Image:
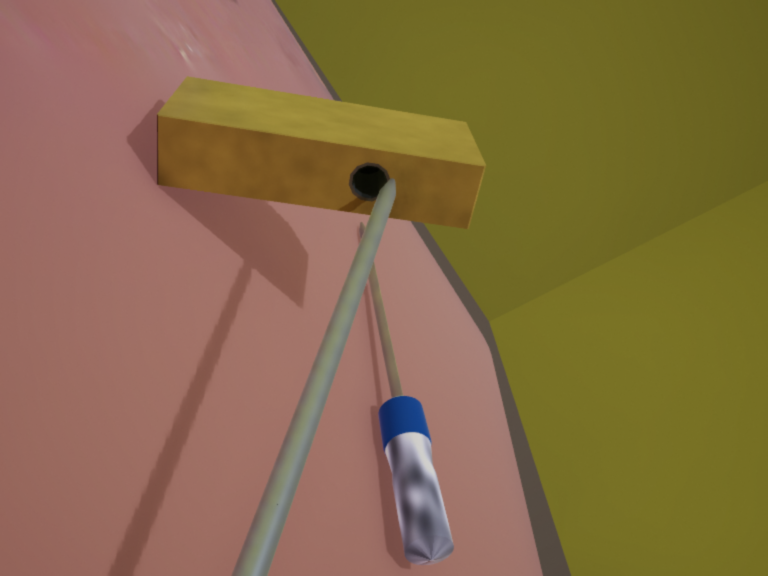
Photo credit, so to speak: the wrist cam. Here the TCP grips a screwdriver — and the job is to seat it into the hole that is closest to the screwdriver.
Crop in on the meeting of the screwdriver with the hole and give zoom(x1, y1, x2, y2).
zoom(320, 130, 450, 260)
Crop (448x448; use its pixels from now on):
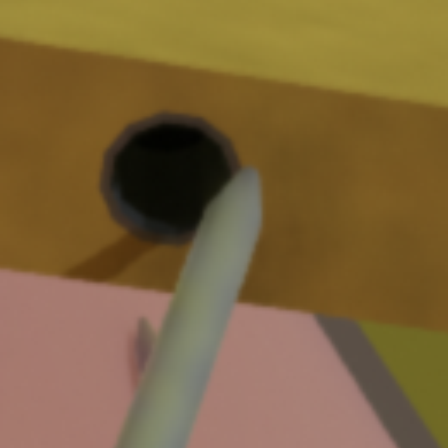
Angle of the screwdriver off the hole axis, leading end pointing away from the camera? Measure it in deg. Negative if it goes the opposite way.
-2
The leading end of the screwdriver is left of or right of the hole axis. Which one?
right
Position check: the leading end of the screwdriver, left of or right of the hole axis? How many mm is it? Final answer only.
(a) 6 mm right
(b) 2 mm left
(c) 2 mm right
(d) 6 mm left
a
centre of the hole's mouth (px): (171, 180)
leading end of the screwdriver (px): (248, 176)
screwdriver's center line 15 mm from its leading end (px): (214, 271)
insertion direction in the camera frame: [-0.04, -0.53, 0.84]
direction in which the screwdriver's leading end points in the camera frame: [0.17, -0.57, 0.81]
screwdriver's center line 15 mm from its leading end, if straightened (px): (260, 262)
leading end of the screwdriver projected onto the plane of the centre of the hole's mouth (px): (247, 163)
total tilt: 13 deg
